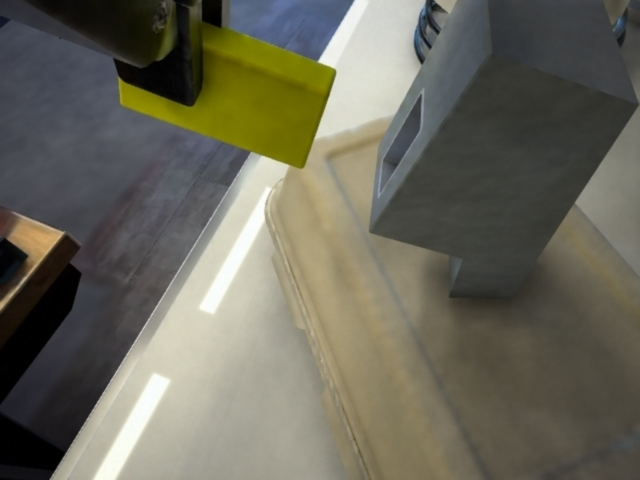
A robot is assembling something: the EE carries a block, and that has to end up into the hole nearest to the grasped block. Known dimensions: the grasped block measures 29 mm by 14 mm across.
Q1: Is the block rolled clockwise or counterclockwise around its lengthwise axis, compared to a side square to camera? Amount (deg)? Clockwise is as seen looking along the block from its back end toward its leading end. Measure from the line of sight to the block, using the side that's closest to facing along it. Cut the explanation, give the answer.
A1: 35.6° clockwise

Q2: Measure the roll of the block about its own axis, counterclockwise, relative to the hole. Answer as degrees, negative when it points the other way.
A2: +7.3

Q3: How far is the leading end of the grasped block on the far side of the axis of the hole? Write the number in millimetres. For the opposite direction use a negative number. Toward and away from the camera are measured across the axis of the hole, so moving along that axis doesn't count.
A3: -4.2

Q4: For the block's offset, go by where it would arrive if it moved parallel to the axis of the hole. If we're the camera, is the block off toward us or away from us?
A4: toward us

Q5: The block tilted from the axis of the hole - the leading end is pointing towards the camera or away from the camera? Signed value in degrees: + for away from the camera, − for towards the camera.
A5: -3.0

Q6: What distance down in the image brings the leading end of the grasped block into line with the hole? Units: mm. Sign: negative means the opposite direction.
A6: -0.1

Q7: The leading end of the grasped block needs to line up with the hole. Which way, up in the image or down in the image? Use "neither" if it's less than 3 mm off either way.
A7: neither

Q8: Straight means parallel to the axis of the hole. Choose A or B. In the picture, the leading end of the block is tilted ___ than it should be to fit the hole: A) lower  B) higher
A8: A

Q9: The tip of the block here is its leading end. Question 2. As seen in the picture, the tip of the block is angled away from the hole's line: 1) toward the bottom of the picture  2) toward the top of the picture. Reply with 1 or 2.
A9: 1

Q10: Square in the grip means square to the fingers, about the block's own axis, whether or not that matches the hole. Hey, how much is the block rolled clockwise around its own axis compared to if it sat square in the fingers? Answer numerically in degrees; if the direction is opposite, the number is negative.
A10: -17.4

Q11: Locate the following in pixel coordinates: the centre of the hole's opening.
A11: x=399, y=146

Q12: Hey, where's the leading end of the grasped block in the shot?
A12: x=319, y=122

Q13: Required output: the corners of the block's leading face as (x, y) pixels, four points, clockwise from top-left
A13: x=338, y=67, x=330, y=94, x=302, y=171, x=311, y=144

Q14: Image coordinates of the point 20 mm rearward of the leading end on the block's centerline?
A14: x=255, y=99

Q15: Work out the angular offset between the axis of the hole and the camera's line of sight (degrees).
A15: 76.1

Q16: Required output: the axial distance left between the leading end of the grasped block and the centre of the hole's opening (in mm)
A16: 26.5

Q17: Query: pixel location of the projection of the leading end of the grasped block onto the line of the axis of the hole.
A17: x=319, y=121

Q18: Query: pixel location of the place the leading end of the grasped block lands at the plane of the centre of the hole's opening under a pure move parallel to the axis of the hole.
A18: x=402, y=147

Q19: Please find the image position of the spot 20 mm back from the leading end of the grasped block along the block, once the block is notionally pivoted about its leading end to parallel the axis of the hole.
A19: x=254, y=102
